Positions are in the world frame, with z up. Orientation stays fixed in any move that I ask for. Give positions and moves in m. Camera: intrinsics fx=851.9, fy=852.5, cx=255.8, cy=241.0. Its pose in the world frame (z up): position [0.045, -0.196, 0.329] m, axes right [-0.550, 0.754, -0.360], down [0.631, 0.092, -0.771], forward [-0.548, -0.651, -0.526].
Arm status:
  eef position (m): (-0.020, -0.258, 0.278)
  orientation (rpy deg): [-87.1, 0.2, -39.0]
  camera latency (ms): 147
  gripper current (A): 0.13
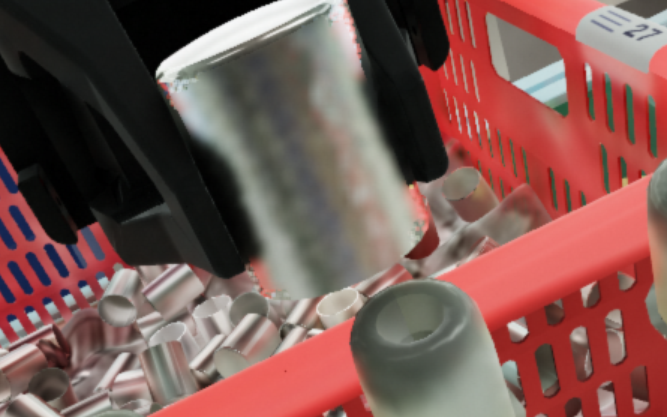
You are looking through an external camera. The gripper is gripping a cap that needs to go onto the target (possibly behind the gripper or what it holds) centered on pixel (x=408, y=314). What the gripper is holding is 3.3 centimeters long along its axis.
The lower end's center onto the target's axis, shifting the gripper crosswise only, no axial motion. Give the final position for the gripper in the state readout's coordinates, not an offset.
(-0.024, -0.254, 0.278)
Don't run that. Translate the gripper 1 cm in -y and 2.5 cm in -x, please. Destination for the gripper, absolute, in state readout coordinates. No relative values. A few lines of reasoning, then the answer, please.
Now at (-0.020, -0.258, 0.278)
Move by (-0.025, -0.010, 0.000)
x: -0.020 - 0.025 = -0.045
y: -0.258 - 0.010 = -0.268
z: 0.278 + 0.000 = 0.278
Answer: (-0.045, -0.268, 0.278)
